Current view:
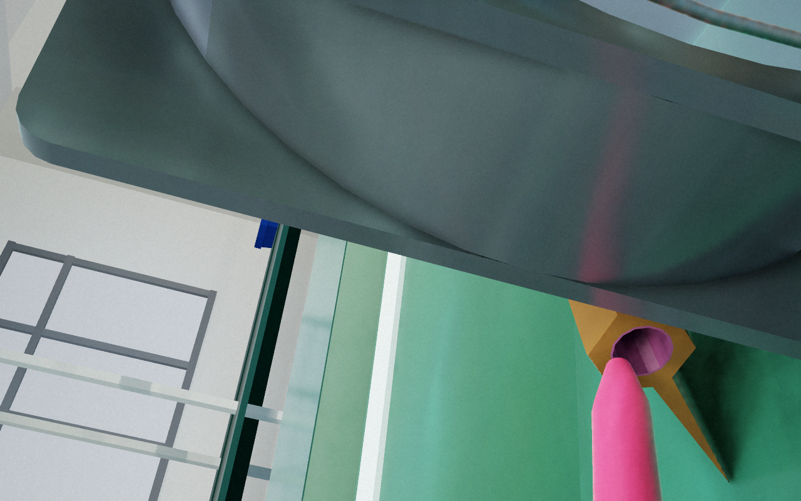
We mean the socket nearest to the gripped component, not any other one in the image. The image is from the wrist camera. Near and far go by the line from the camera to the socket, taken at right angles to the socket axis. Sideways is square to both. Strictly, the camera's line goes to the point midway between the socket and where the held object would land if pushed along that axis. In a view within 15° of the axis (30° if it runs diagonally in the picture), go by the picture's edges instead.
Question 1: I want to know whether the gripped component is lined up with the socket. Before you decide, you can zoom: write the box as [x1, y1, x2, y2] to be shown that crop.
[450, 251, 700, 501]
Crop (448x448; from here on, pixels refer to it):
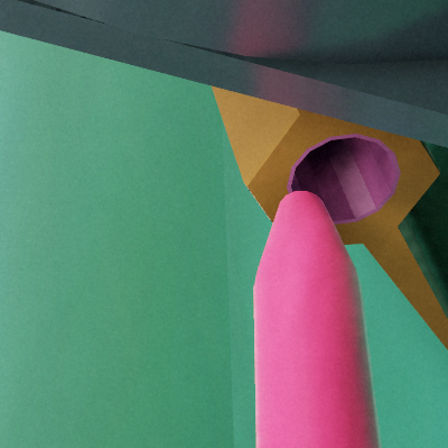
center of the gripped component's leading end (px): x=301, y=210
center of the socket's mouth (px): x=343, y=180
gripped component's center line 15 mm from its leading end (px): x=309, y=314
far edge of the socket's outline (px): x=358, y=217
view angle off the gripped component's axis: 33°
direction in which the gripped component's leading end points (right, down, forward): [0.19, -0.42, 0.89]
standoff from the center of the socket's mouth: 5 mm
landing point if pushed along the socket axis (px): x=287, y=173
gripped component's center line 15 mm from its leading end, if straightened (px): x=347, y=329

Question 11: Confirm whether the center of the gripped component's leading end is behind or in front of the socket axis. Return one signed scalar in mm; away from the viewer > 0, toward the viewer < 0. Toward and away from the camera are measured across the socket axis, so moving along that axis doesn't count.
-3

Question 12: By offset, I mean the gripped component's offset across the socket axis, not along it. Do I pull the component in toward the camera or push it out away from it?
Push it out away from the camera, 3 mm.

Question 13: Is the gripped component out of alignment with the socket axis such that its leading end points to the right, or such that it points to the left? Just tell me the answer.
right

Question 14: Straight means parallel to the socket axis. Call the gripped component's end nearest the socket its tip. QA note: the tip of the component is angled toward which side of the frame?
Right

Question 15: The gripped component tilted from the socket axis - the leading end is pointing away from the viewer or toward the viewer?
away

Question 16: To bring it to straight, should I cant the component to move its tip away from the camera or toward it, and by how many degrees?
Tip toward the camera, 9°
